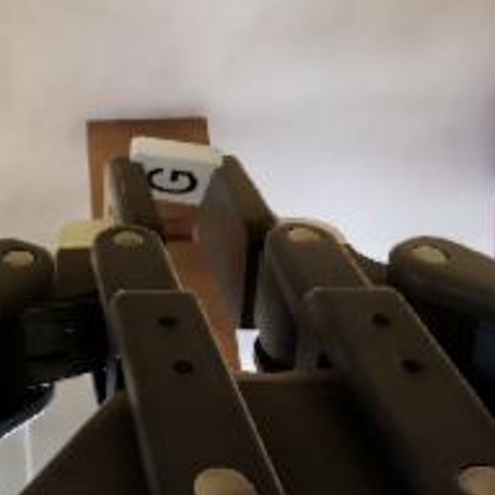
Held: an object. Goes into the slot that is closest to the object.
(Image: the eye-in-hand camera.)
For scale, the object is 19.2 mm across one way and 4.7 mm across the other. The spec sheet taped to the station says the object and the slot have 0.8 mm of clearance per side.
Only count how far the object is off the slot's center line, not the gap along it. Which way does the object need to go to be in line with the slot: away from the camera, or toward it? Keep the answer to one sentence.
It needs to go toward the camera.
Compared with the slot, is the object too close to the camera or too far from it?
Too far
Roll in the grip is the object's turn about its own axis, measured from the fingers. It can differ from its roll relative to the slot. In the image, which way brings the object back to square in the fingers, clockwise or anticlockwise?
anticlockwise
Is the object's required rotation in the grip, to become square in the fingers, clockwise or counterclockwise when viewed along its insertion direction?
Counterclockwise
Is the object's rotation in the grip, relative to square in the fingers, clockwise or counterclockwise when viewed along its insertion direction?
Clockwise
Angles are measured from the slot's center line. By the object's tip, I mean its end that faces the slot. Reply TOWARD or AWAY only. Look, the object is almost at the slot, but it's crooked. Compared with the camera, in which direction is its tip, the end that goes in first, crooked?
TOWARD
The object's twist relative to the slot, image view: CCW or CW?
CW
